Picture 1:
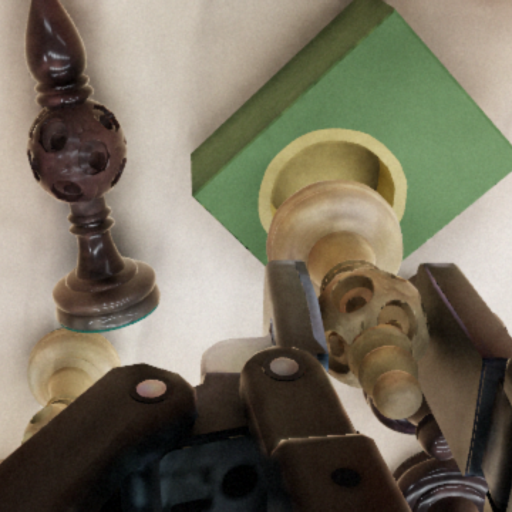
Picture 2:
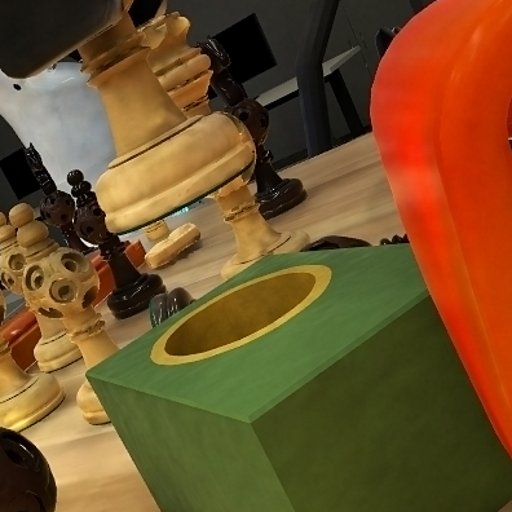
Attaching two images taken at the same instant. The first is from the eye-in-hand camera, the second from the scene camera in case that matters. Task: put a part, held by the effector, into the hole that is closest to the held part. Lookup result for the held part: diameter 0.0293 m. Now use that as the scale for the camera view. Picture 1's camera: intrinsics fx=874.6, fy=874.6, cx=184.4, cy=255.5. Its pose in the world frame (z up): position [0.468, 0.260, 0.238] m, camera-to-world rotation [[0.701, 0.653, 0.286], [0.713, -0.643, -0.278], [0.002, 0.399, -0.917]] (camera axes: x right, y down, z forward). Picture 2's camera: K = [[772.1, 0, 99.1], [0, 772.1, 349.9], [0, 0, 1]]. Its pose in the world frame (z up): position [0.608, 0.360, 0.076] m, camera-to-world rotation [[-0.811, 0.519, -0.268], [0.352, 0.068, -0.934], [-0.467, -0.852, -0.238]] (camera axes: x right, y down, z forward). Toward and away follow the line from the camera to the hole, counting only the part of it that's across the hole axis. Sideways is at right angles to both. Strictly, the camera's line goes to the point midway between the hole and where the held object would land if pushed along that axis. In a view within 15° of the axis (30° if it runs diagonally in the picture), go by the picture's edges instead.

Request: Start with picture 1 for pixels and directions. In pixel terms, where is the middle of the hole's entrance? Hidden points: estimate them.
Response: (332, 199)
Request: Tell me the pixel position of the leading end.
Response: (332, 240)
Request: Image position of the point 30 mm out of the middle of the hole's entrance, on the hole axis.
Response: (354, 247)
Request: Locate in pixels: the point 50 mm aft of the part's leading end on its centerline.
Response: (378, 354)
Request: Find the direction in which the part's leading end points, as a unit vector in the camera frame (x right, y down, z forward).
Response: [0.00, -0.40, 0.91]
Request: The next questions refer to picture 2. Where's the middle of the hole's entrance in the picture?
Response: (237, 312)
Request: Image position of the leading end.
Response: (182, 198)
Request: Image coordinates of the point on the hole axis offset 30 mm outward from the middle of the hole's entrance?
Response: (165, 165)
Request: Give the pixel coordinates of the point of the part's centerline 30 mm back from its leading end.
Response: (105, 43)
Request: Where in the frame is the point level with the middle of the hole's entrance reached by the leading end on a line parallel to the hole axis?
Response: (235, 307)
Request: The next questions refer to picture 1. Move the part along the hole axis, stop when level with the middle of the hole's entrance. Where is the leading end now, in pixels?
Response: (317, 204)
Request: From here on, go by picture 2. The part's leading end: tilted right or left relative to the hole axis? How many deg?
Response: 0 deg
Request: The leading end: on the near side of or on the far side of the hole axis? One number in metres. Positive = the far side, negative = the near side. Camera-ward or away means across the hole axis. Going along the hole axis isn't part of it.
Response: 0.0038
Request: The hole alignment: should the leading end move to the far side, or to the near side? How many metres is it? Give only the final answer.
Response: Near side, 0.0038 m
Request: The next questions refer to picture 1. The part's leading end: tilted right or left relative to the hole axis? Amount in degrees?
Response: 0 deg
